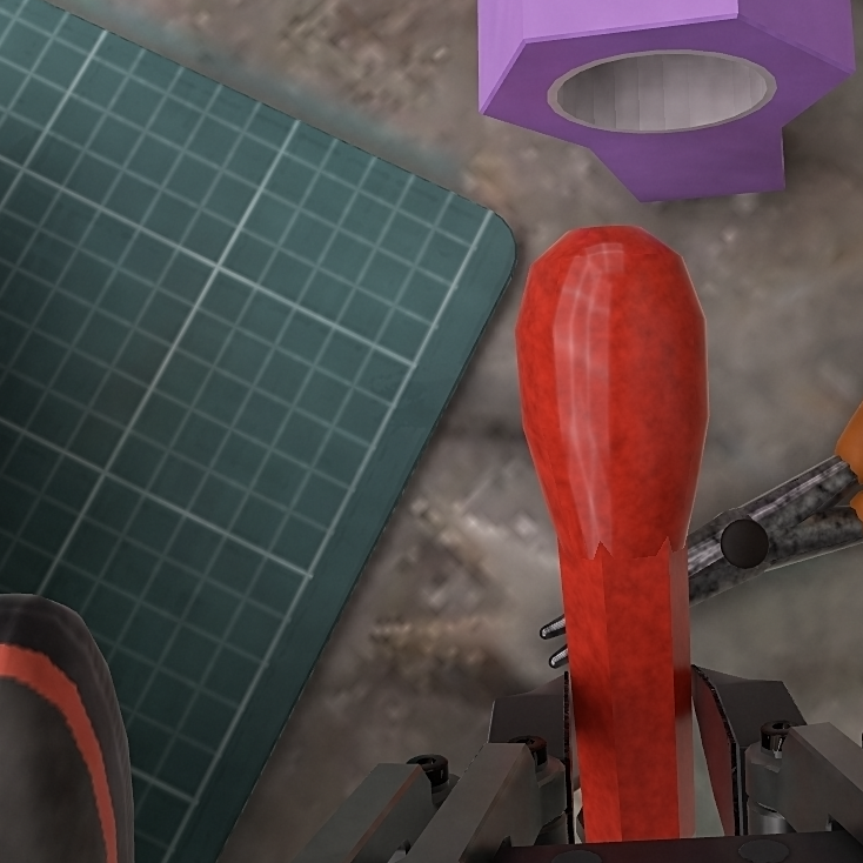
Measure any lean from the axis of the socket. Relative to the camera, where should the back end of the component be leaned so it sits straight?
Toward the camera

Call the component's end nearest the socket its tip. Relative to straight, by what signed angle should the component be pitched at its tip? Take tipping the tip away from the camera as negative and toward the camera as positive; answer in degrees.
-8.1°

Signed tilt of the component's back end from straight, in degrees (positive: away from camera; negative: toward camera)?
+8.1°

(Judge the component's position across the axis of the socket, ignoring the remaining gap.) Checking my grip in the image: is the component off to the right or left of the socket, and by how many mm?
Left, 11 mm

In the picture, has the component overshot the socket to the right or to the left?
It has overshot to the left.
